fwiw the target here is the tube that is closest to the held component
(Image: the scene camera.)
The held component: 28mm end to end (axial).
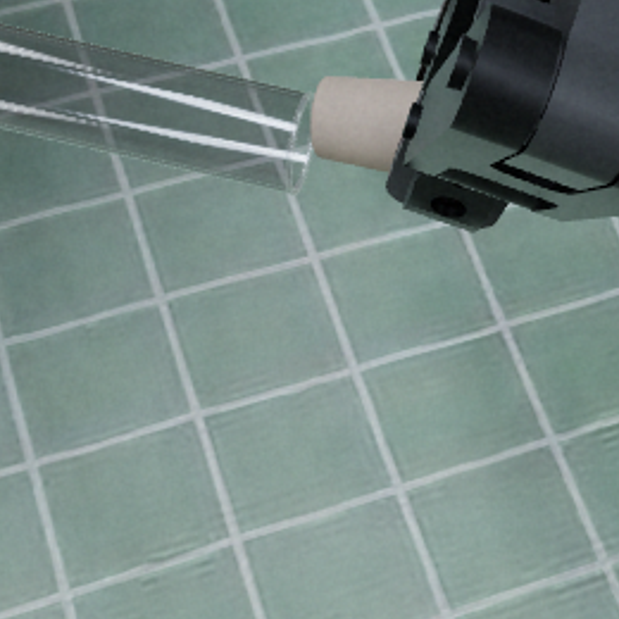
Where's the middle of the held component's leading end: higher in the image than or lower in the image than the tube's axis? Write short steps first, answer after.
Leading end at (321, 117), tube at (304, 145)
Gap along the axis ≈ 1.7 mm
Pushed straight in, it lands at (313, 115)
Its miss has a component of 30.9 px toward the top of the picture
Scale that way ≈ 5.33 px/mm
Offset = 30.9 / 5.33 = 5.8 mm
=> higher

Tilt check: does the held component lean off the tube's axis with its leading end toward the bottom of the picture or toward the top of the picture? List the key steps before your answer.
Leading end at (321, 117)
10 mm back along its center line: (371, 123)
If it were straight, that would be at (371, 128)
The difference has a component of 4.4 px toward the top of the picture
At about 5.35 px/mm, that's 4.4 / 5.35 = 0.8 mm
Its rear end leans asin(0.8 / 10) = 5° that way, so its leading end points toward the bottom of the picture
=> down

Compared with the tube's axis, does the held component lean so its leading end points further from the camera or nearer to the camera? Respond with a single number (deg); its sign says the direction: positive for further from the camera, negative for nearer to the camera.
7
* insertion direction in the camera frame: [-0.97, -0.22, 0.02]
